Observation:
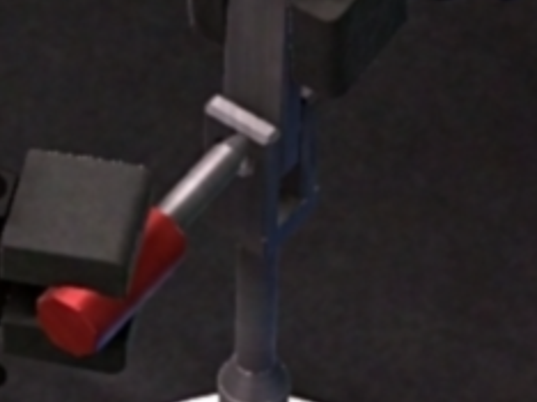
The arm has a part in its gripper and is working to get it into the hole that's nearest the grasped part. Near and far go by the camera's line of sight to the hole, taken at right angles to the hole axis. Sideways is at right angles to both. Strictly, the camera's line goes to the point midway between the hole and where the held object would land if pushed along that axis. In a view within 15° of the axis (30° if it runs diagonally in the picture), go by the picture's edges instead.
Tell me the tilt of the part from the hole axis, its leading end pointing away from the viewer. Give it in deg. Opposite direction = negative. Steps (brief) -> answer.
If it were straight, the part would be seen about 58° from end-on
It's seen about 54° from end-on
Its rear end leans 58 - 54 = 4° toward the viewer, so its leading end points away from the viewer
Answer: +4
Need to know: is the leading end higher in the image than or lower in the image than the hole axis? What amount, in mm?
Higher, 0.6 mm
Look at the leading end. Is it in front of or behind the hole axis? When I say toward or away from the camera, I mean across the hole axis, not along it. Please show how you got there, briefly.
Leading end at (243, 140), hole at (234, 155)
Gap along the axis ≈ 2.0 mm
Pushed straight in, it lands at (252, 132)
Its miss has a component of 29.0 px toward the viewer
Scale that way ≈ 3.7 px/mm
Offset = 29.0 / 3.7 = 7.8 mm
Answer: In front
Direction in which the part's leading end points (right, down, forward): [0.61, -0.61, 0.51]
